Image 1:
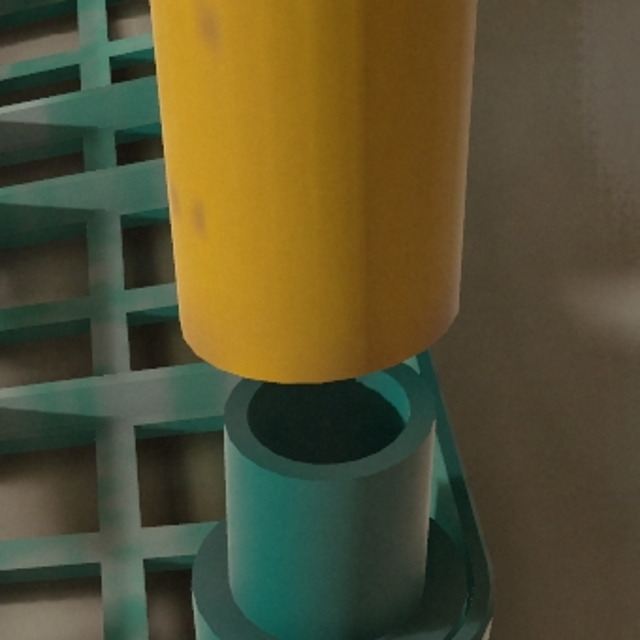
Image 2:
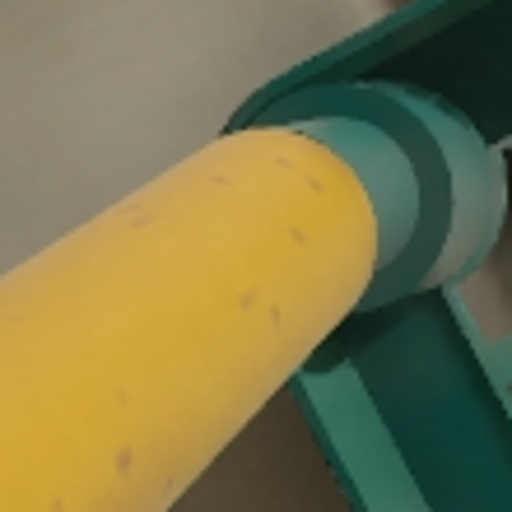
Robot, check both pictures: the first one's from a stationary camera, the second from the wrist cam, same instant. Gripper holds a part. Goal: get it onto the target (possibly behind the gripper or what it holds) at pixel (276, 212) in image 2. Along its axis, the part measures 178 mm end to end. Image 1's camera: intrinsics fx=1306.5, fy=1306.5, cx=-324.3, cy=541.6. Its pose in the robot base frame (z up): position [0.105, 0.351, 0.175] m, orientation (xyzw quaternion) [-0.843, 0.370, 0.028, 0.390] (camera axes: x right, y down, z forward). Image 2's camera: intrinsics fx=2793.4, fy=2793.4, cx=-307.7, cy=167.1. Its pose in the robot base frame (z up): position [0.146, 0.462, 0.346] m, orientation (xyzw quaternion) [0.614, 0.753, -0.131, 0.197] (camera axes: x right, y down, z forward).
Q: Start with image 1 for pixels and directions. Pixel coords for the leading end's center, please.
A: (314,307)
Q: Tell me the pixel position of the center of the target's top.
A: (326,410)
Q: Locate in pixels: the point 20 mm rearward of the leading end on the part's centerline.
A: (309,64)
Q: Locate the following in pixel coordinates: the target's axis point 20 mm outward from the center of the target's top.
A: (330,212)
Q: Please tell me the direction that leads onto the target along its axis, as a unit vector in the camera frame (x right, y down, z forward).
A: [0.33, 0.64, 0.69]
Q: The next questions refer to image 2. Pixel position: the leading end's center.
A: (267,236)
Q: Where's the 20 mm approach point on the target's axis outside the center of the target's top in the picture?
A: (214,225)
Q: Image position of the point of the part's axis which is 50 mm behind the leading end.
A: (124,355)
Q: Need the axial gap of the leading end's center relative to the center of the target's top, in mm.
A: 9.4 mm
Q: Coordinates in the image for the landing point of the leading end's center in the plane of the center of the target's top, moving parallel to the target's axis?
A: (294,229)
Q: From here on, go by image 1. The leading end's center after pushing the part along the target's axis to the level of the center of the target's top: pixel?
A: (313,393)
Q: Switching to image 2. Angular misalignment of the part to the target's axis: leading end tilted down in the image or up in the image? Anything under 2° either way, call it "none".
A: up
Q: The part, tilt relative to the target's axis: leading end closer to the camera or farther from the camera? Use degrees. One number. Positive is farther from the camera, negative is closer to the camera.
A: 2
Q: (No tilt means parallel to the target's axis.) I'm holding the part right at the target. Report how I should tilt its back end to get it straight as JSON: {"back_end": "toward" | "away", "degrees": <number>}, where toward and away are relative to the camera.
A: {"back_end": "away", "degrees": 2}
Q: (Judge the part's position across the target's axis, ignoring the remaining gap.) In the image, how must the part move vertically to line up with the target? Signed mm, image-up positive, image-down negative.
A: +1.9 mm
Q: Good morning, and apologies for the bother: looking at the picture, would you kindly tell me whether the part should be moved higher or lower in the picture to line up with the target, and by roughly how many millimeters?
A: Higher, by 1.9 mm
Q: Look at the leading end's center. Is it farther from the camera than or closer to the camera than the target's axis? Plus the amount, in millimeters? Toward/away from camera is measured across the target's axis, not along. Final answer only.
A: closer, 1.2 mm
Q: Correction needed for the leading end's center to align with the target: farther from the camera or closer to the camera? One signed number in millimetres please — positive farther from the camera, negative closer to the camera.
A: 1.2
